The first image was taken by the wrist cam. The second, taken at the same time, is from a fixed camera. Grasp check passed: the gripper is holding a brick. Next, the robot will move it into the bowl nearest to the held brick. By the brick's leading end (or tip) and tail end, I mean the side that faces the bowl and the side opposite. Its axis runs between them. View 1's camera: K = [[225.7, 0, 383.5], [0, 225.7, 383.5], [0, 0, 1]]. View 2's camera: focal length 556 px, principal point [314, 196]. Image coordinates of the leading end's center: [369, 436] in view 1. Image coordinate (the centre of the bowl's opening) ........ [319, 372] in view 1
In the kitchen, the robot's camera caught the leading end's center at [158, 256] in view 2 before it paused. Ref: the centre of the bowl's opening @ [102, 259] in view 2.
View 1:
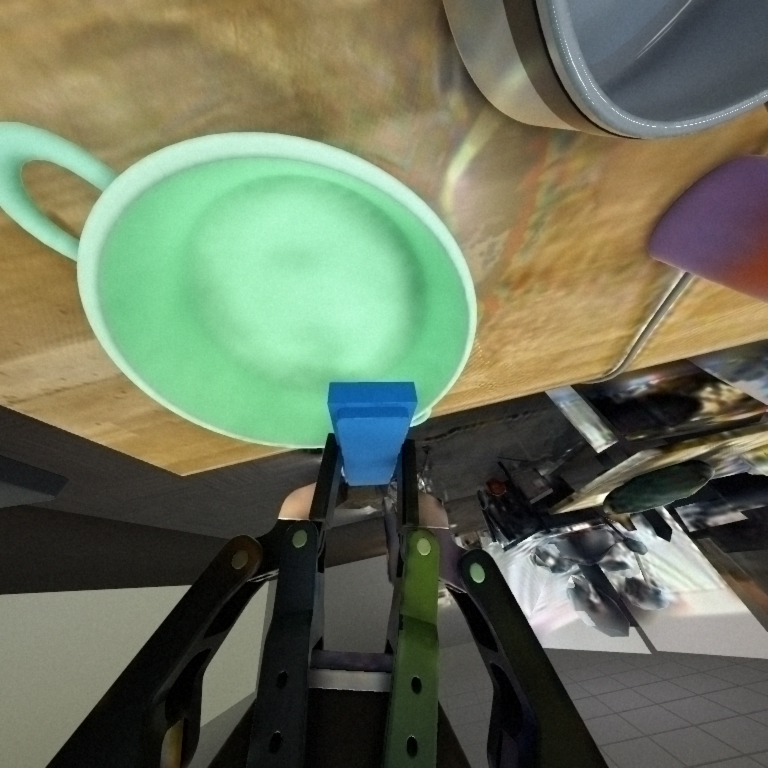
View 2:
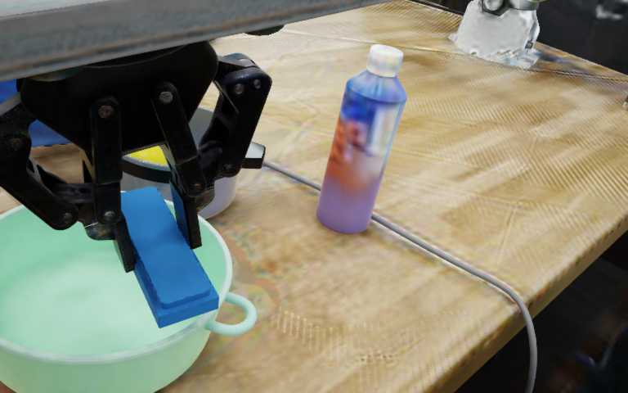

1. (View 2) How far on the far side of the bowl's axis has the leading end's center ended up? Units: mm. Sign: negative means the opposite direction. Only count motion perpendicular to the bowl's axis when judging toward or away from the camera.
-23

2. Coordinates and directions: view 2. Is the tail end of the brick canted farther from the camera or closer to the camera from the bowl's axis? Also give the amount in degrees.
6 deg closer

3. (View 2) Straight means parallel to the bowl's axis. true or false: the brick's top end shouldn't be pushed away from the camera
false

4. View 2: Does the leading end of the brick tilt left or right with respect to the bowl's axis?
right

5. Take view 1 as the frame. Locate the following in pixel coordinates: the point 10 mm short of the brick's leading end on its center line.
[370, 454]

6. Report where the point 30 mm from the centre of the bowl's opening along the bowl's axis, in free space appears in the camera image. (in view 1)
[317, 425]

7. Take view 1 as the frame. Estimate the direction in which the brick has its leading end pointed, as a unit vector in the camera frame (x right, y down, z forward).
[-0.06, -0.79, 0.61]

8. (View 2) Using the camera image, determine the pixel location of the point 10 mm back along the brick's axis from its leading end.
[158, 243]

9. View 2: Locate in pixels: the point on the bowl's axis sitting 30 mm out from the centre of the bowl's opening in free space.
[102, 218]

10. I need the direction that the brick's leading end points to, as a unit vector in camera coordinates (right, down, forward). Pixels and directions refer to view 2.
[-0.15, 0.77, 0.62]

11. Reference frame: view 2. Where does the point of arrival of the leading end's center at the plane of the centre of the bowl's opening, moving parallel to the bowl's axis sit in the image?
[156, 283]

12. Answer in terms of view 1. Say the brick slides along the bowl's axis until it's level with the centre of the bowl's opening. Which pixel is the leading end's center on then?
[365, 406]
